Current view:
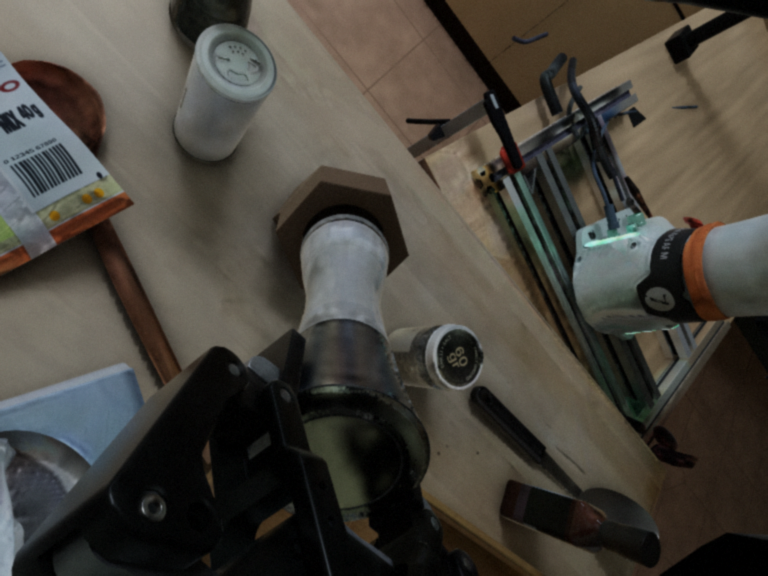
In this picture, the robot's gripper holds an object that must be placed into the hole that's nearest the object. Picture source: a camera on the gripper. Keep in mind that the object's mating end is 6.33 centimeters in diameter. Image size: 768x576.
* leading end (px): (345, 256)
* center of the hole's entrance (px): (344, 244)
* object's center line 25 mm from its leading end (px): (344, 271)
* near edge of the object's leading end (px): (342, 213)
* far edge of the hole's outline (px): (347, 280)
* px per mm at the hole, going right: 1.3
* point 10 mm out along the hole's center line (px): (344, 249)
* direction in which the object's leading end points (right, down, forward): [-0.06, -0.44, 0.90]
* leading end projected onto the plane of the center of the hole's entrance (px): (343, 241)
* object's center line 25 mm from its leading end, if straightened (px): (346, 273)
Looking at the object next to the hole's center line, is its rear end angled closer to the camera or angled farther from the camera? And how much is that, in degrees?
4 degrees closer
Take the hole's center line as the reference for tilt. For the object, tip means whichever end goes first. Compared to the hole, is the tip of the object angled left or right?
Right.
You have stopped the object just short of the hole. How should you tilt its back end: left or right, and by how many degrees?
Right, 2°
